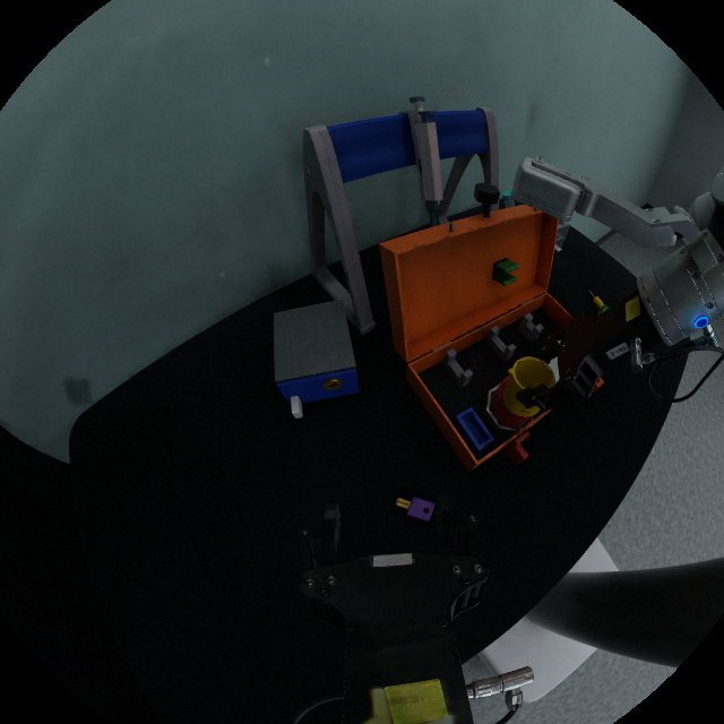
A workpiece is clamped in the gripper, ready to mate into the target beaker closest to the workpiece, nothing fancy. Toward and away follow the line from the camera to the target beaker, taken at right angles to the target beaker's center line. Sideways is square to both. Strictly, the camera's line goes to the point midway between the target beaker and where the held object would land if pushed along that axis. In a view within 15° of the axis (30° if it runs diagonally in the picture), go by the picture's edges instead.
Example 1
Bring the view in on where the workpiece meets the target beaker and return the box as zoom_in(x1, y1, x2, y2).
zoom_in(450, 350, 570, 470)
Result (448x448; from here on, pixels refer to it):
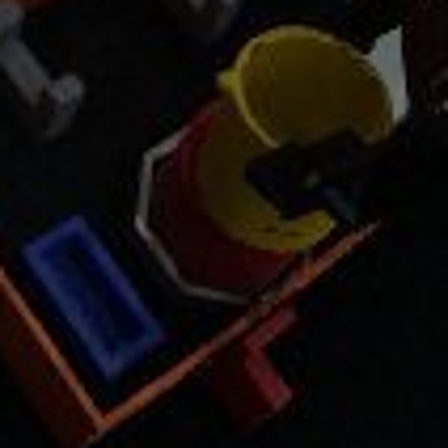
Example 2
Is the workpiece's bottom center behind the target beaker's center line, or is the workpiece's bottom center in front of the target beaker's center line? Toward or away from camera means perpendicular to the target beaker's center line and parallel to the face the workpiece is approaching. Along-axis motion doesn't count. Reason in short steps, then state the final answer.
Bottom at [270, 182], target beaker at [262, 170]
Gap along the axis ≈ 14.7 mm
Pushed straight in, it lands at [252, 203]
Its miss has a component of 31.2 px toward the viewer
Scale that way ≈ 2.62 px/mm
Offset = 31.2 / 2.62 = 11.9 mm
So: In front
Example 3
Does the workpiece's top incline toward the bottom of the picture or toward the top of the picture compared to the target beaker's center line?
Up
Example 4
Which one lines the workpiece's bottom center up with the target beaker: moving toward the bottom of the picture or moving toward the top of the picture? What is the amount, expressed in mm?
4.2 mm up
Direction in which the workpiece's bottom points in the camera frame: [0.12, 0.64, 0.76]
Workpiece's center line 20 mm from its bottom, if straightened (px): [296, 151]
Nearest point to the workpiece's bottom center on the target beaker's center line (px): [280, 149]
